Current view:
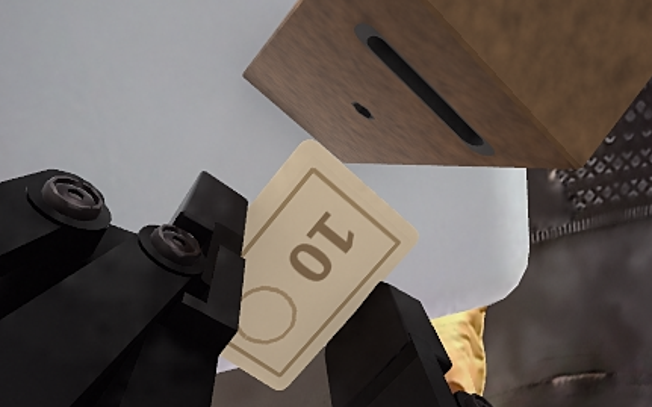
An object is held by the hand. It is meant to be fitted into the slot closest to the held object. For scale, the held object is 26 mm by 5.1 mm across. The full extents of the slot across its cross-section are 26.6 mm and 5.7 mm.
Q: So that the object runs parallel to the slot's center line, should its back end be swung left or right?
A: Right
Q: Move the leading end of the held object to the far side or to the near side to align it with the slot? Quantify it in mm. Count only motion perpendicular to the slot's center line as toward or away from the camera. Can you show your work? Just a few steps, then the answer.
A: Leading end at (368, 186), slot at (426, 94)
Gap along the axis ≈ 18.5 mm
Pushed straight in, it lands at (437, 95)
Its miss has a component of 5.7 px to the near side
Scale that way ≈ 2.6 px/mm
Offset = 5.7 / 2.6 = 2.2 mm
=> 2.2 mm to the far side
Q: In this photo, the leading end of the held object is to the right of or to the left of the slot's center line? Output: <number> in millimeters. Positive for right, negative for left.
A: 1.4
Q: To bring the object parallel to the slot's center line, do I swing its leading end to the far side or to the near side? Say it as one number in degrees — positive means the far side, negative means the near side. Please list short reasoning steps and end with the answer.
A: If it were straight, the object would be seen about 79° from end-on
It's seen about 87° from end-on
Its back end leans 87 - 79 = 8° to the far side, so its leading end points to the near side
=> 8
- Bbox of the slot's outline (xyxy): [368, 36, 483, 145]
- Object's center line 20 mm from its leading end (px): (289, 278)
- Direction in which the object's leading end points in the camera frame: [0.64, -0.75, -0.16]
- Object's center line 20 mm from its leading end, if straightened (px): (294, 285)
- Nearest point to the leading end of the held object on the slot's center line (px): (359, 183)
